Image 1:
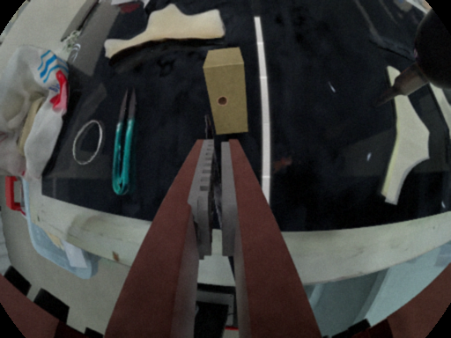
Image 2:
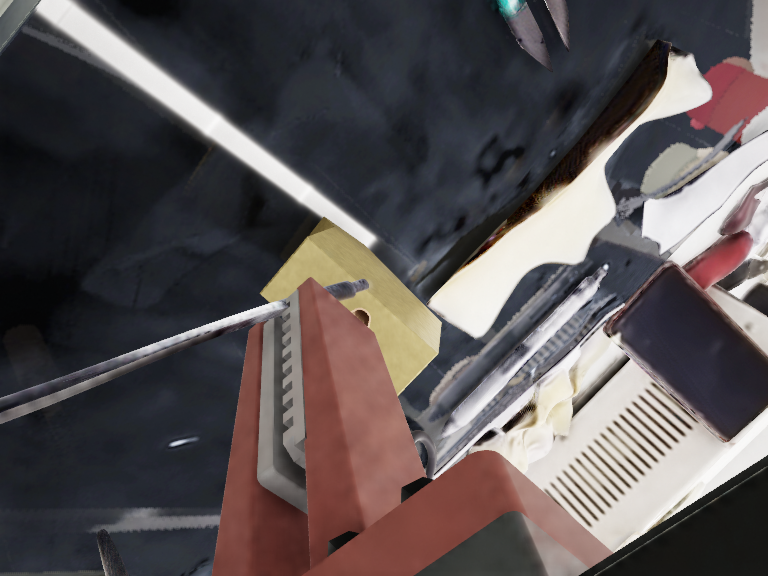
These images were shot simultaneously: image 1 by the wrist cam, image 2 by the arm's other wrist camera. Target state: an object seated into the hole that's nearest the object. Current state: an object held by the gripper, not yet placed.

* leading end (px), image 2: (365, 283)
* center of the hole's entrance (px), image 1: (222, 100)
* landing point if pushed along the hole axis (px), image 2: (368, 280)
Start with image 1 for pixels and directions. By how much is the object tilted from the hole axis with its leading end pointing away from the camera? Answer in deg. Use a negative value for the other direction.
-10
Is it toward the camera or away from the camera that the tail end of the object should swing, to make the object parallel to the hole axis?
toward
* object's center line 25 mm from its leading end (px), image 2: (318, 299)
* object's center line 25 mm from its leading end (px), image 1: (213, 152)
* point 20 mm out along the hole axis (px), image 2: (346, 339)
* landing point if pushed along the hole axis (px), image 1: (207, 110)
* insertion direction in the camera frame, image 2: [0.12, -0.17, 0.98]
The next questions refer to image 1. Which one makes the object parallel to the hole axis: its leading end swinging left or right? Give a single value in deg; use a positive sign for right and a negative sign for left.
11
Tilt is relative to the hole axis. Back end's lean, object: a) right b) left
a
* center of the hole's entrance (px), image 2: (359, 319)
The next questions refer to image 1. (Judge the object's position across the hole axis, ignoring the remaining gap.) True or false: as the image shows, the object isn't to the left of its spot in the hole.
False
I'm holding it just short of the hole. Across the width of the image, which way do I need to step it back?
To the right.
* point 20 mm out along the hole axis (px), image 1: (222, 121)
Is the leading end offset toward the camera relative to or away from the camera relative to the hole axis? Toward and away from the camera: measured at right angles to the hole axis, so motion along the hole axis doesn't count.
away
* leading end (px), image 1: (206, 115)
